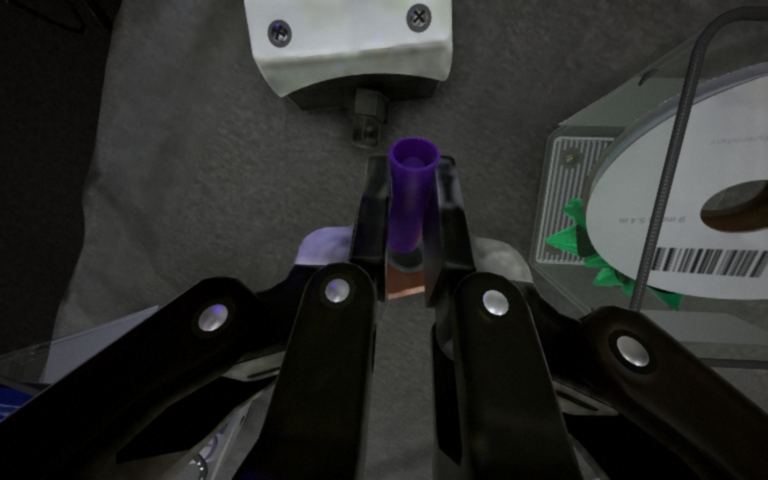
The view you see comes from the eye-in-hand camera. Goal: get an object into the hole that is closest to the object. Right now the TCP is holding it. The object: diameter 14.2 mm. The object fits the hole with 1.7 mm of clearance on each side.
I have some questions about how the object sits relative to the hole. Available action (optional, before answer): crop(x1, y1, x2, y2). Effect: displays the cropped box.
crop(320, 130, 480, 290)
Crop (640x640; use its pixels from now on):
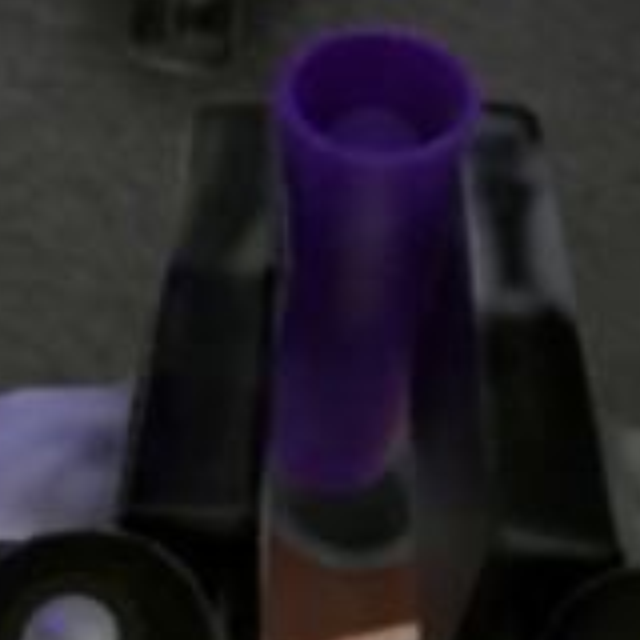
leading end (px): (331, 436)
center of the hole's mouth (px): (353, 472)
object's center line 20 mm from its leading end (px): (347, 320)
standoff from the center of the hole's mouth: 4 mm
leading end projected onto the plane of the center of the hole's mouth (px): (329, 449)

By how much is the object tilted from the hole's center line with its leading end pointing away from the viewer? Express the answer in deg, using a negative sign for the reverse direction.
-11.2

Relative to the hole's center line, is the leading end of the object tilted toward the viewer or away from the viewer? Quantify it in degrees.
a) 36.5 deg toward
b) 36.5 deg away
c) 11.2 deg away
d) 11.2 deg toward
d

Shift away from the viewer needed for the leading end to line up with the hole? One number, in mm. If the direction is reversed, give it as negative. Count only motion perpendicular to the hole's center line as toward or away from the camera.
-2

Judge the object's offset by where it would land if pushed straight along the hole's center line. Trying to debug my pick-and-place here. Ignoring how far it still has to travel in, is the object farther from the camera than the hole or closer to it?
Farther
